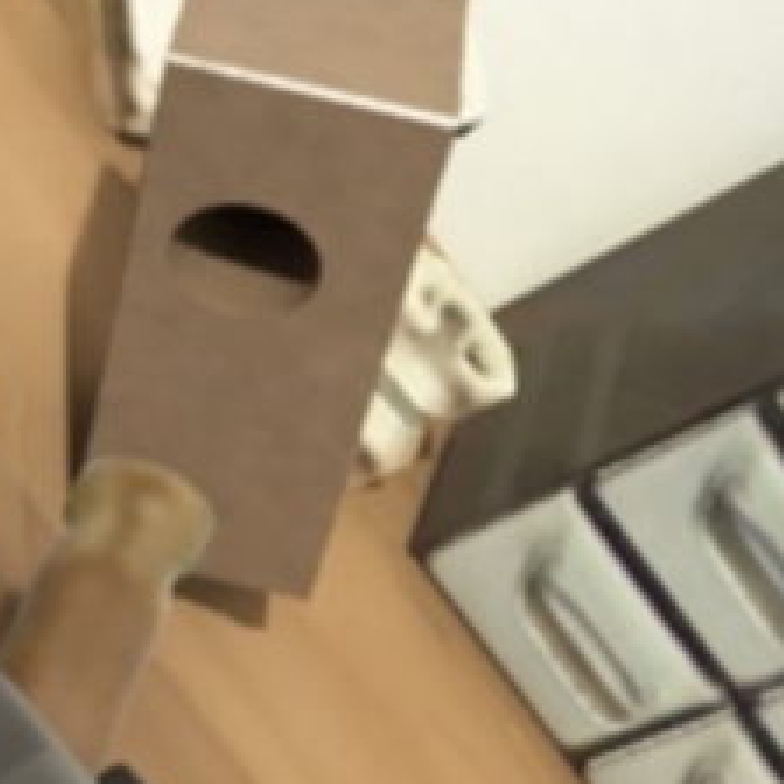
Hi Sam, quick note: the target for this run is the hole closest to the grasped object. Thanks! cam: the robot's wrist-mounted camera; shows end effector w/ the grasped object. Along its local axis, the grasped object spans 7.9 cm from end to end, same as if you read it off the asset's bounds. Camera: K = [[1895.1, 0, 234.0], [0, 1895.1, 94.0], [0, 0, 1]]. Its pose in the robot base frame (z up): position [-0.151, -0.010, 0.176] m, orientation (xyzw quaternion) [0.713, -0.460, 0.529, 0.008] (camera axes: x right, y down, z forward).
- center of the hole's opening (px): (244, 261)
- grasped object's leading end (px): (147, 497)
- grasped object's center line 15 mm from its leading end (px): (101, 607)
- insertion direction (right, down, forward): [0.14, -0.55, 0.83]
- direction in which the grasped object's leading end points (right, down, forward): [0.28, -0.57, 0.77]
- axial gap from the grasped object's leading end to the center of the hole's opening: 50.9 mm
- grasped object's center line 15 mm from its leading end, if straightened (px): (121, 606)
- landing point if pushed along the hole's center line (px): (216, 211)
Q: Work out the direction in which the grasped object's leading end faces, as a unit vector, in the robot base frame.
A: [0.96, -0.23, 0.14]
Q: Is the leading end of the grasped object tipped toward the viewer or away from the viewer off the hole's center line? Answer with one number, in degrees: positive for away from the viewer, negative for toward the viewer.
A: -4
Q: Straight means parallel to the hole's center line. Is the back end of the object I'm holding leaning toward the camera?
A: No.
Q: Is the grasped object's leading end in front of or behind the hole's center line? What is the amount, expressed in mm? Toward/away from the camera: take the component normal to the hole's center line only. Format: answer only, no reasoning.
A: 7.2 mm in front
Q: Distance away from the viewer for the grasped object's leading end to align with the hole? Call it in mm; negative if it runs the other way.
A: 7.2
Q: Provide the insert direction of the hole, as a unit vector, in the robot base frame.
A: [0.98, -0.18, 0.00]
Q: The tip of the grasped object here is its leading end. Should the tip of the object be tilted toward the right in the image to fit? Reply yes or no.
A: no
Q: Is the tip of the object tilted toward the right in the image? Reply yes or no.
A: yes
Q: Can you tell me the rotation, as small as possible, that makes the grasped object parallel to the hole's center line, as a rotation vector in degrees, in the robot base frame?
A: [1, 8, 3]
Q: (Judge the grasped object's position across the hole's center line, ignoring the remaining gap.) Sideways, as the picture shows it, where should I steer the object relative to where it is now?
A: Further right
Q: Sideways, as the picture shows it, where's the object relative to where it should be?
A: Too far left
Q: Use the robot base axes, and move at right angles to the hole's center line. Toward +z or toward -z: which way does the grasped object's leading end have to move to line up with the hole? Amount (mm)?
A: 2.3 mm -z
